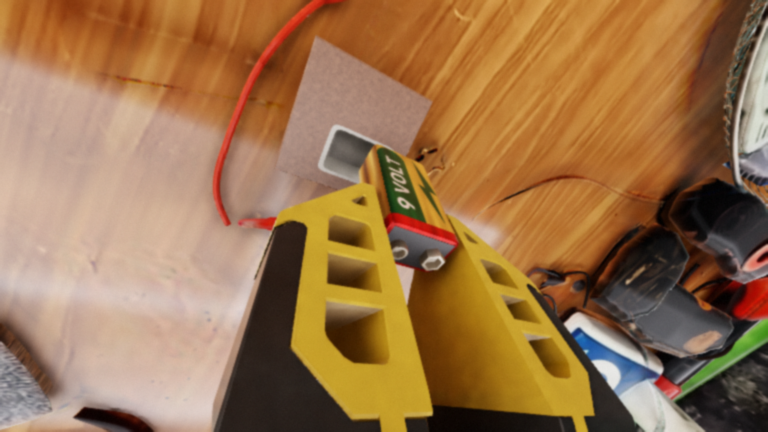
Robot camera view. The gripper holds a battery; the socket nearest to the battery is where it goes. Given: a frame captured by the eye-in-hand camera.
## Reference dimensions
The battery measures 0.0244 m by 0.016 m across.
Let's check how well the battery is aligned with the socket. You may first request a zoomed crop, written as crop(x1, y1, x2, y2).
crop(270, 50, 510, 290)
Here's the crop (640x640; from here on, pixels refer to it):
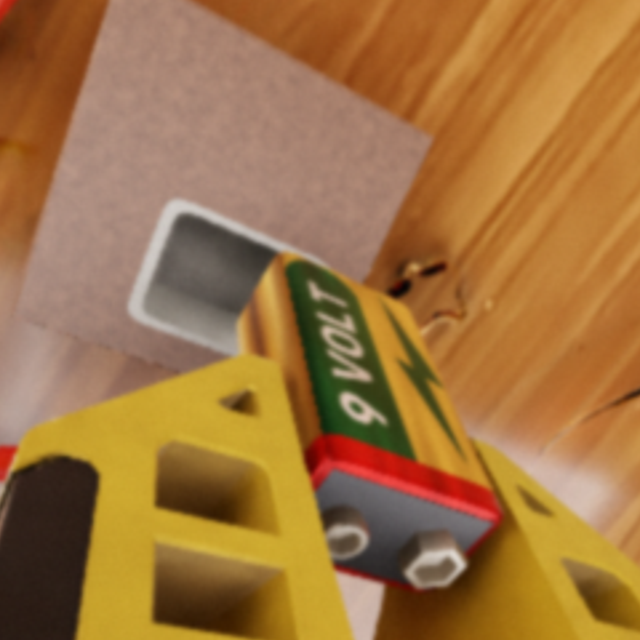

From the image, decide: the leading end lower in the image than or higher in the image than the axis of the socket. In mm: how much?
higher, 1.5 mm

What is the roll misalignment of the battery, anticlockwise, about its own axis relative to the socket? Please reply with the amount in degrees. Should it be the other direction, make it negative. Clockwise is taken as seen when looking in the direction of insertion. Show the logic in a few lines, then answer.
Across its leading end, its midline runs from (254, 288) to (386, 346)
Matched to the socket, that would run from (253, 289) to (387, 344)
So it's rolled about 1° clockwise
Answer: -1

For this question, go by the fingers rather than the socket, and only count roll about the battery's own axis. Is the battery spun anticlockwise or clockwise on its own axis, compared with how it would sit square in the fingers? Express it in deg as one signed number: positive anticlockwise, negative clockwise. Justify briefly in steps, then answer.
Across its leading end, its midline runs from (254, 288) to (386, 346)
Square in the fingers, that would run from (253, 290) to (388, 344)
So it's rolled about 2° clockwise
Answer: -2

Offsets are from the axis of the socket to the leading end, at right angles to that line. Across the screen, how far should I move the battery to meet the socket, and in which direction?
10.6 mm to the left

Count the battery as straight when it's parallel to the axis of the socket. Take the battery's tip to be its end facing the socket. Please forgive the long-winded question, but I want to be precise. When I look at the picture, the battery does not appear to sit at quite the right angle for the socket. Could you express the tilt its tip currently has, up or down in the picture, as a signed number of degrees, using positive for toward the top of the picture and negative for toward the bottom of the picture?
+13°

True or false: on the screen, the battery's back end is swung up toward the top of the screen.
False
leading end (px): (323, 318)
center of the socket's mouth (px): (231, 291)
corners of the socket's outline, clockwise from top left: (178, 206), (321, 269), (278, 364), (137, 313)
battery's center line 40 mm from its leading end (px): (375, 500)
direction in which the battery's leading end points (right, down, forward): [-0.13, -0.65, 0.75]
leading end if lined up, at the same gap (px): (257, 333)
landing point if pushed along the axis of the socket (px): (287, 279)
